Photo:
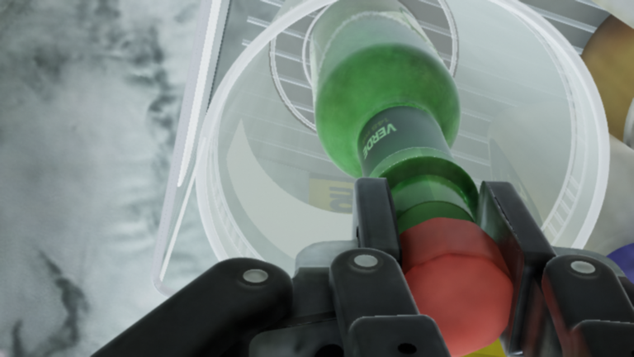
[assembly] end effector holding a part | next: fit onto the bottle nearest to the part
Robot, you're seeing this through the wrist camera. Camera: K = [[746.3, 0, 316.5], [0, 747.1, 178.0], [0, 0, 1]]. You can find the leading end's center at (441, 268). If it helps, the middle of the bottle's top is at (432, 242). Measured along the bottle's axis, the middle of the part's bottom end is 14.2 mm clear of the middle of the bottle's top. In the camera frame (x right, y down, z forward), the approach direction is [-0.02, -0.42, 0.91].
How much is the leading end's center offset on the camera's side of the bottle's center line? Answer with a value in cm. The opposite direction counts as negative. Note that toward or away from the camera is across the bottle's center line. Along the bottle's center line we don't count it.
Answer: 0.21

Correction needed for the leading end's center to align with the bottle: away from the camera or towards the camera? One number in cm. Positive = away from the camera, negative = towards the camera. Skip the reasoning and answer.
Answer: 0.21

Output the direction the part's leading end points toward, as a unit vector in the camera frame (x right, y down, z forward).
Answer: [-0.01, -0.40, 0.92]

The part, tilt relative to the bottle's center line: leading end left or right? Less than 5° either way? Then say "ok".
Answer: ok

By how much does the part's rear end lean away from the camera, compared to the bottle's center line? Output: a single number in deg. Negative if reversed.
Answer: -2

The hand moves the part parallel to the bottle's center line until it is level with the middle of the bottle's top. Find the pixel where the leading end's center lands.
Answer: (430, 234)
